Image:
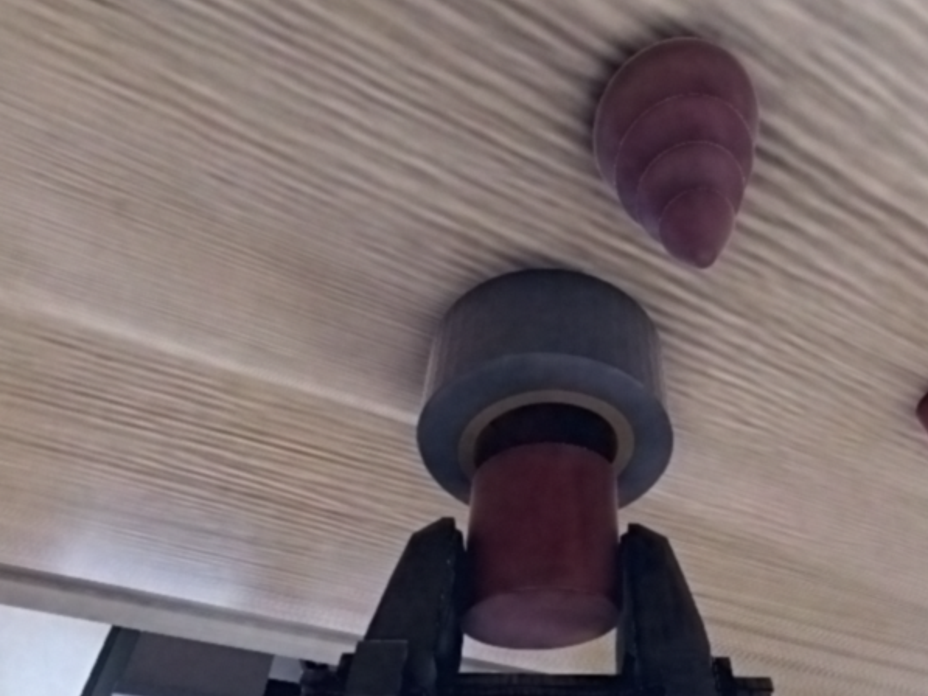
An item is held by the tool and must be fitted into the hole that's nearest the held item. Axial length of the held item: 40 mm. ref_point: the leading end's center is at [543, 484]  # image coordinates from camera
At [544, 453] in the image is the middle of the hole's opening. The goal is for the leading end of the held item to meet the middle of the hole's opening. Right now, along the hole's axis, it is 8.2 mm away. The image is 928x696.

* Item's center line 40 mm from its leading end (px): [539, 622]
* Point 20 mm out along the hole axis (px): [543, 512]
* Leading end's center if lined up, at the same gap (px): [544, 476]
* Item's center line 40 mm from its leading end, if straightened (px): [539, 617]
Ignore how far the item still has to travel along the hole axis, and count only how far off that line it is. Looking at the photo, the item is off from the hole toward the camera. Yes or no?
No
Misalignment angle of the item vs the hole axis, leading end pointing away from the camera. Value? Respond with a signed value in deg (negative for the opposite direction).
-4
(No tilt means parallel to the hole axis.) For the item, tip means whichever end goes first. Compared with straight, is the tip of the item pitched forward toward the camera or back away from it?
The tip is pitched forward toward the camera.
